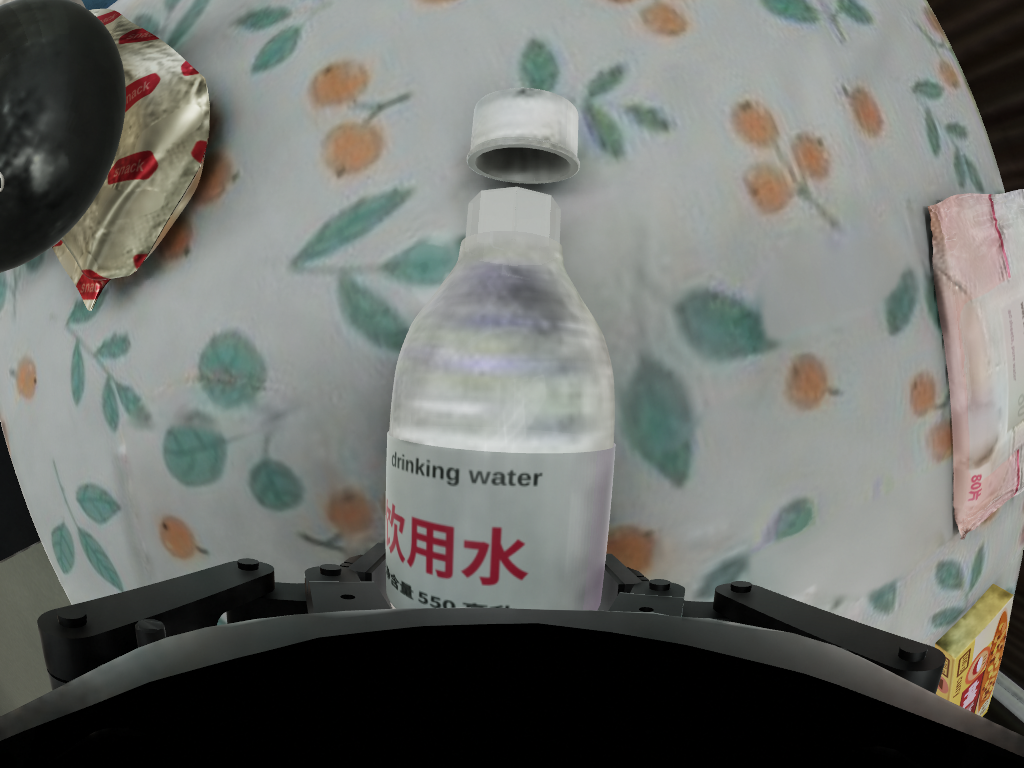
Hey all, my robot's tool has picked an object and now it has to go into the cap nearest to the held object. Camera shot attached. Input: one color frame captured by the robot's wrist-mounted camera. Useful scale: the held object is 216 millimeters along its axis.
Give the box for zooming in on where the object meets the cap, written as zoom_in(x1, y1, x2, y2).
zoom_in(360, 20, 770, 430)
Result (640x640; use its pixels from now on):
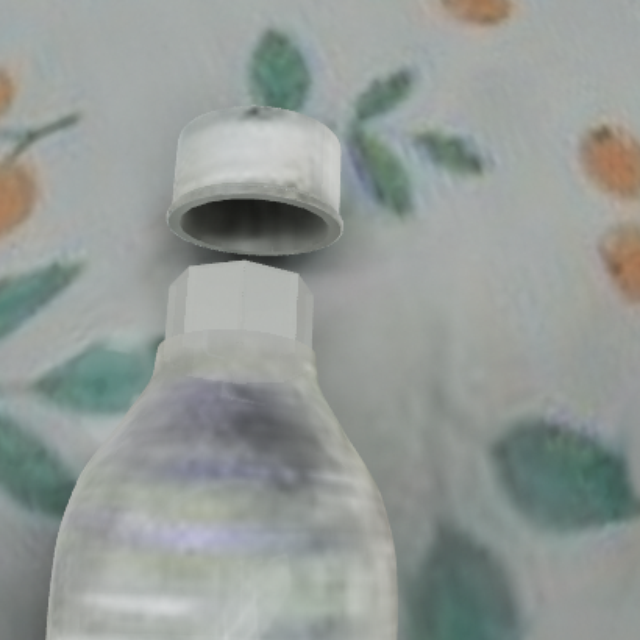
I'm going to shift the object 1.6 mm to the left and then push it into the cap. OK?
Not yet. That move goes the wrong way. Swing the object's back end 6.0 deg further from the camera, pivoting on its leading end. Move the object 1.6 mm to the right. Then guide it straight in.
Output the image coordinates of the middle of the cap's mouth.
(254, 227)
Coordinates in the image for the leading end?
(241, 289)
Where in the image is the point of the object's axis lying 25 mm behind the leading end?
(233, 425)
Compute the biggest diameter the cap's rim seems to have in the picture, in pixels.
149
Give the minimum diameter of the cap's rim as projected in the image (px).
52
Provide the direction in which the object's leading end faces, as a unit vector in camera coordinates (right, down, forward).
[0.05, -1.00, 0.01]
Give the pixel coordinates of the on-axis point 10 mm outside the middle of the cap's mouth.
(251, 279)
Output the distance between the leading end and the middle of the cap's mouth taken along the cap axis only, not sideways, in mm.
11.8
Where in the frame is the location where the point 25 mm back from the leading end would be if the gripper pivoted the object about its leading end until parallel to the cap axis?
(232, 427)
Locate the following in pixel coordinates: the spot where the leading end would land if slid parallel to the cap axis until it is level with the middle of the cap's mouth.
(245, 228)
